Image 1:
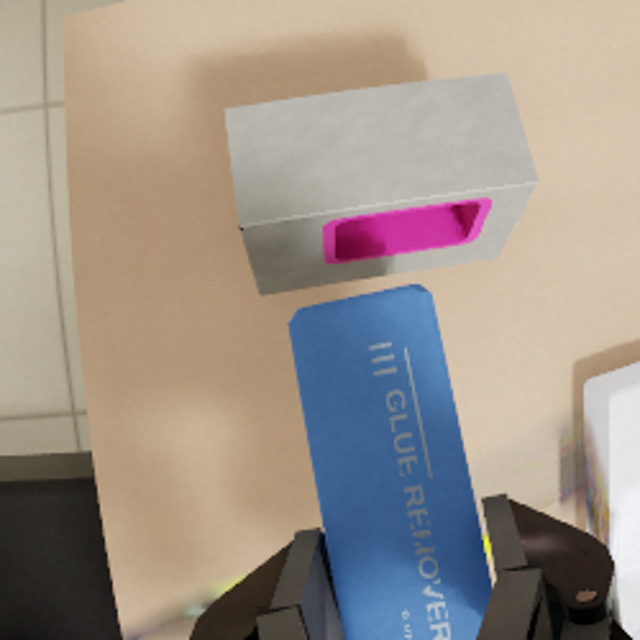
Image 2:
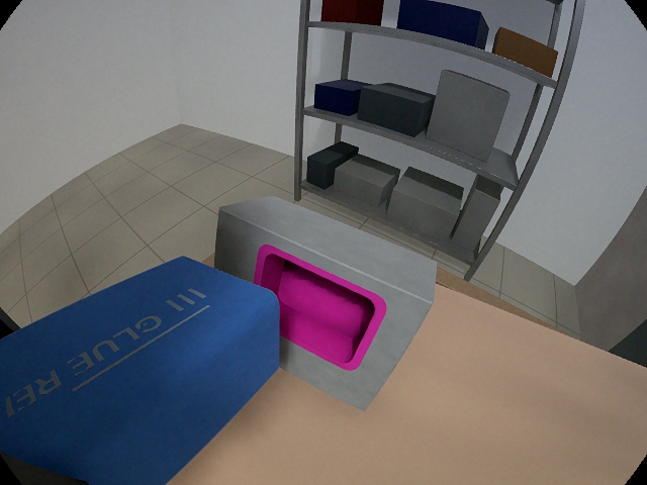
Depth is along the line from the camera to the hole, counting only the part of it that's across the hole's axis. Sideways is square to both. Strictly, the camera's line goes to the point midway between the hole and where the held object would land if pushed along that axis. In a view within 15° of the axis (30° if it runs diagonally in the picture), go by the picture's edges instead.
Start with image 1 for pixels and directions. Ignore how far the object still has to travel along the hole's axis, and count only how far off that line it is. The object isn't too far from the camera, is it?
No, it isn't.
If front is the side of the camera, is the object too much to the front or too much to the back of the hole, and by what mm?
Too much to the front, 5.3 mm.
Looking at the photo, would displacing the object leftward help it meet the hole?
No
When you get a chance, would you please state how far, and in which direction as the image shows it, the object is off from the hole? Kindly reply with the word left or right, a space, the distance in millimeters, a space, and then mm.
left 14.3 mm
